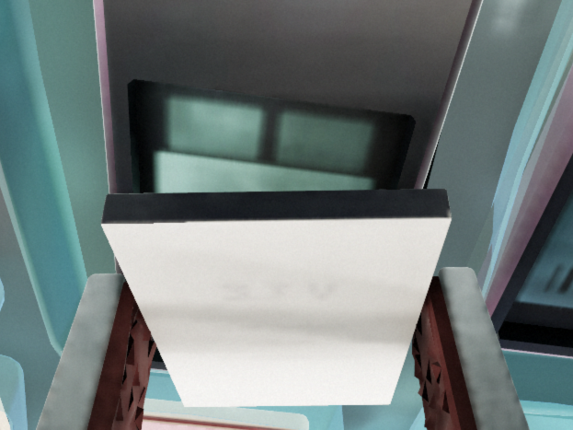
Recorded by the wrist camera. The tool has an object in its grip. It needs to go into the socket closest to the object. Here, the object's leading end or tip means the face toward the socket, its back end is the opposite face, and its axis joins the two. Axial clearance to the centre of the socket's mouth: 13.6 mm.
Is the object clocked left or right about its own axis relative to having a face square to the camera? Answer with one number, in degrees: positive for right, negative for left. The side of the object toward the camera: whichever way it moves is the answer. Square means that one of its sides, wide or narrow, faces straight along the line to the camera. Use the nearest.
-1

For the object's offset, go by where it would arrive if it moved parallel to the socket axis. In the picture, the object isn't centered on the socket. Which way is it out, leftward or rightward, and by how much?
Rightward, 5.7 mm

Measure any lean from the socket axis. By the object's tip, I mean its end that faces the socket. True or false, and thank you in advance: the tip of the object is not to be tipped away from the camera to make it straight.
False

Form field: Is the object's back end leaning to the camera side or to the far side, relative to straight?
The back end leans 14° to the far side.

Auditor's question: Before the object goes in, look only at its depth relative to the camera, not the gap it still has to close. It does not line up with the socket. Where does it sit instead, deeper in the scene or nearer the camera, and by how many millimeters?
Nearer the camera, 2.4 mm

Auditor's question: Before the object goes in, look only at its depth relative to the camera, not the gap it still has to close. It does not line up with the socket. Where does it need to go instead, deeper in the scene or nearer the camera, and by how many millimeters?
Deeper in the scene, 2.4 mm

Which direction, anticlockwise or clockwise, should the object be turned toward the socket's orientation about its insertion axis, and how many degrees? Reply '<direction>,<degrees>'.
clockwise,7

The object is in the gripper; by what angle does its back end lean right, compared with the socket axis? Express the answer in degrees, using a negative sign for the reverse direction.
5
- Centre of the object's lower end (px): [283, 311]
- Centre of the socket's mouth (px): [255, 259]
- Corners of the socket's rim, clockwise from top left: [125, 75], [421, 114], [341, 383], [139, 360]
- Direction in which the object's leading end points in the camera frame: [-0.01, -0.82, 0.57]
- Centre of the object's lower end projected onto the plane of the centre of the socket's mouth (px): [287, 253]
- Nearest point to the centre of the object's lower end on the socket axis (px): [247, 317]
